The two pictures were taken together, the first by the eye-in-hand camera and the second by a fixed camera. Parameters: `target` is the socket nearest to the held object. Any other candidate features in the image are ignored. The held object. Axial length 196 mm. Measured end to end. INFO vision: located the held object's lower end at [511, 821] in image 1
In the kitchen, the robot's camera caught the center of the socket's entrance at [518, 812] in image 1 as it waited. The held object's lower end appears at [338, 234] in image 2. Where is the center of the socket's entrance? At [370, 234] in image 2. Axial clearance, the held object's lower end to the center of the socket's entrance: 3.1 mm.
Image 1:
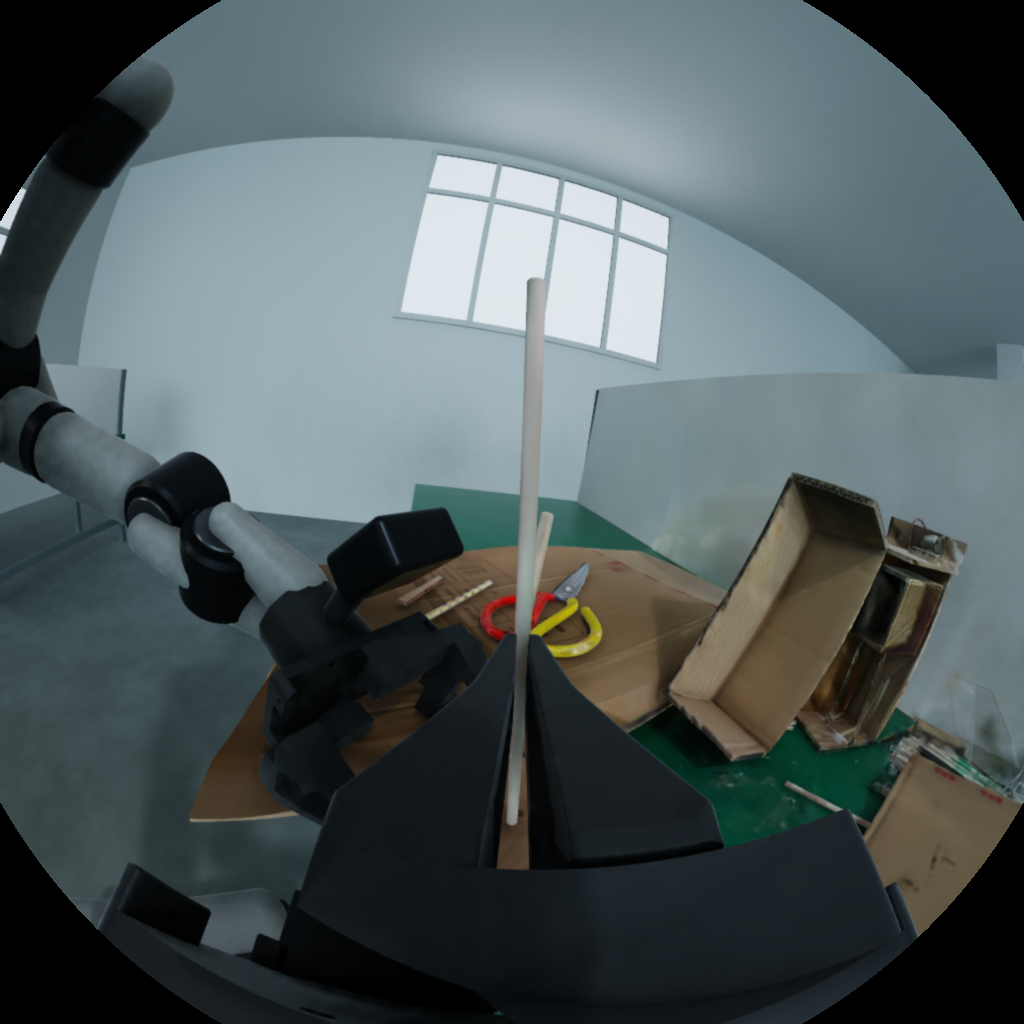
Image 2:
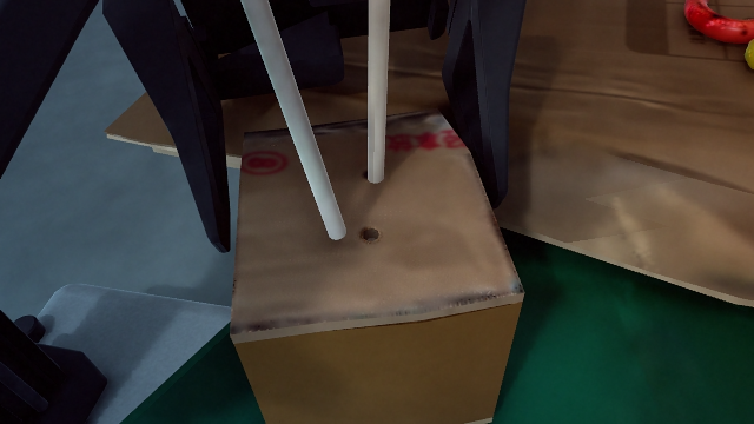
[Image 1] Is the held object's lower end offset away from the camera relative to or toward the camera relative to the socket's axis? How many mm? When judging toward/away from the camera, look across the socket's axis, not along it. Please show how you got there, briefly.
Image 1: leading end at [511, 821], socket at [518, 812]
Image 2: leading end at [338, 234], socket at [370, 234]
Let g be the gap along the axis, d the offset away from image 1's camera, and s the offset to the right in image 1
s ≈ -1.8 mm
In image 1 it looks -4.9 mm out along the axis: 0.6 g + 0.8 d + 0.01 s = -4.9
In image 2 it looks -8.4 mm across the axis (right is positive): 0.92 d + 0.38 s = -8.4
Solving: g = 3.0 mm, d = -8.4 mm
=> Toward, 8.4 mm

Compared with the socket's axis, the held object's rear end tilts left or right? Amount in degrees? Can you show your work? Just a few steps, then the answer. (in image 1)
Leading end at [511, 821]
50 mm back along its center line: [515, 754]
If it were straight, that would be at [531, 747]
The difference has a component of 13.4 px left
At about 2.8 px/mm, that's 13.4 / 2.8 = 4.8 mm
Its rear end leans asin(4.8 / 50) = 6° that way, so its leading end points right
=> Left, 6°

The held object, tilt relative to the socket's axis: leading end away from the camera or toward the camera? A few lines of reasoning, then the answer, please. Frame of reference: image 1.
Leading end at [511, 821]
50 mm back along its center line: [515, 754]
If it were straight, that would be at [531, 747]
The difference has a component of 9.7 px toward the camera
At about 1.88 px/mm, that's 9.7 / 1.88 = 5.2 mm
Its rear end leans asin(5.2 / 50) = 6° that way, so its leading end points away from the camera
=> Away

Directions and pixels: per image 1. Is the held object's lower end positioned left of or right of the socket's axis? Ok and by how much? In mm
Left, 1.8 mm
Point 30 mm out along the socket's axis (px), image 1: [529, 772]
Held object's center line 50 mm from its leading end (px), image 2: [278, 66]
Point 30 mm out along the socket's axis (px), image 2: [362, 149]
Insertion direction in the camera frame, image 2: [0.06, 0.68, 0.73]
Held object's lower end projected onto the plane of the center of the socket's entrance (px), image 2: [339, 242]
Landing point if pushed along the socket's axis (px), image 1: [510, 825]

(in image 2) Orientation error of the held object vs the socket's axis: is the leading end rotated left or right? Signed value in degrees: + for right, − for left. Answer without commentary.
7
